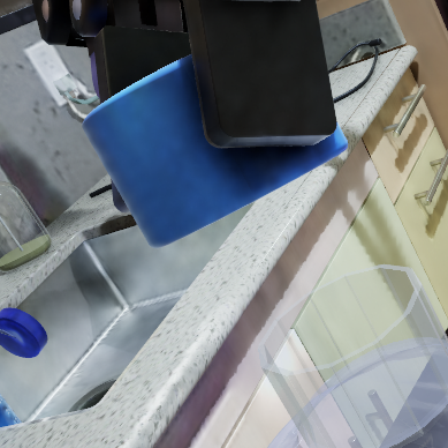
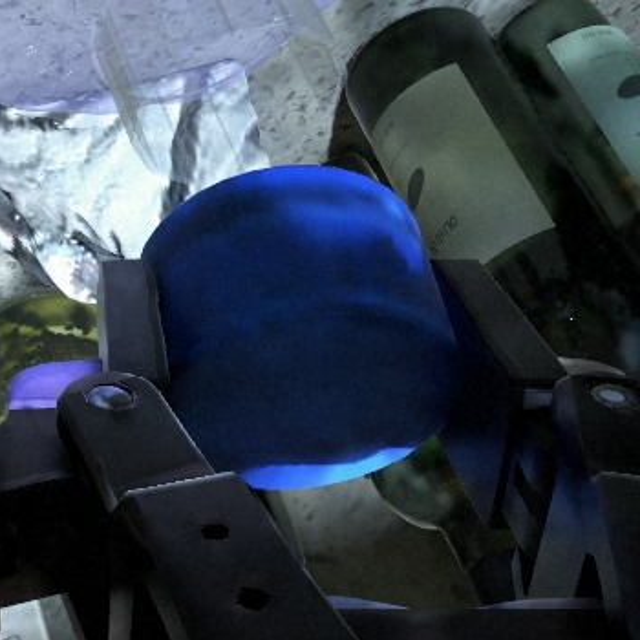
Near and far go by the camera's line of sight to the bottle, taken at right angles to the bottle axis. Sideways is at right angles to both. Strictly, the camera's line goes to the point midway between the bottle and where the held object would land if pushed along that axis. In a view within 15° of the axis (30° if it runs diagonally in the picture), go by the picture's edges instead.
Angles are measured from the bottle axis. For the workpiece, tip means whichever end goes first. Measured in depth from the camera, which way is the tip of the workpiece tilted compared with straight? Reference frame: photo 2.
Away from the camera

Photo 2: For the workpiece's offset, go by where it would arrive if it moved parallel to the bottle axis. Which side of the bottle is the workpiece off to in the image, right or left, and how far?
Left, 4.7 mm

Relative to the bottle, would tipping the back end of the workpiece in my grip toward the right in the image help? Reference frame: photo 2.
Yes

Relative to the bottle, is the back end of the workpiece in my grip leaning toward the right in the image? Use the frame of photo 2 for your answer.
No
